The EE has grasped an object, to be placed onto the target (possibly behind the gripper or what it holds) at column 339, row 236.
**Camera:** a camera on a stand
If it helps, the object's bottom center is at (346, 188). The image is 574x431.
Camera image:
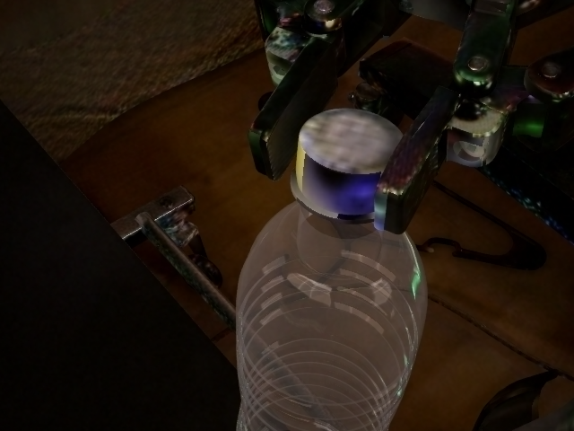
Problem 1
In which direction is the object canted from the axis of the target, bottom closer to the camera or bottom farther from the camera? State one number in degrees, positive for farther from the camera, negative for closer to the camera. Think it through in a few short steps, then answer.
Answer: If it were straight, the object would be seen about 40° from end-on
It's seen about 50° from end-on
Its back end leans 50 - 40 = 10° farther from the camera, so its bottom points closer to the camera
So: -10
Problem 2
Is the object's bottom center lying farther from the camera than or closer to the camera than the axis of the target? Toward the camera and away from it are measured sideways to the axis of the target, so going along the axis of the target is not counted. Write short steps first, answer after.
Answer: Bottom at (346, 188), target at (339, 236)
Gap along the axis ≈ 18.0 mm
Pushed straight on, it lands at (340, 226)
Its miss has a component of 10.3 px farther from the camera
Scale that way ≈ 2.64 px/mm
Offset = 10.3 / 2.64 = 3.9 mm
So: Farther
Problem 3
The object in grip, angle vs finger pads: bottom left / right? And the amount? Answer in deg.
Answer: 0 degrees
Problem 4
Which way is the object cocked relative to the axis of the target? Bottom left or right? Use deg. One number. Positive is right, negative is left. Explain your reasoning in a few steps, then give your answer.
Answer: Bottom at (346, 188)
10 mm back along its center line: (350, 160)
If it were straight, that would be at (349, 164)
The difference has a component of 0.2 px right
At about 3.6 px/mm, that's 0.2 / 3.6 = 0.1 mm
Its back end leans asin(0.1 / 10) = 1° that way, so its bottom points left
So: -1
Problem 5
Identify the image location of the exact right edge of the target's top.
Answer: (401, 246)
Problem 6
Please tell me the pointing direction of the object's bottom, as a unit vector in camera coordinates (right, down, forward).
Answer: [-0.08, 0.74, 0.67]
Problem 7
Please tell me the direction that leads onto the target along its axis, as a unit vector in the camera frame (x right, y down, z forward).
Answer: [-0.05, 0.62, 0.78]
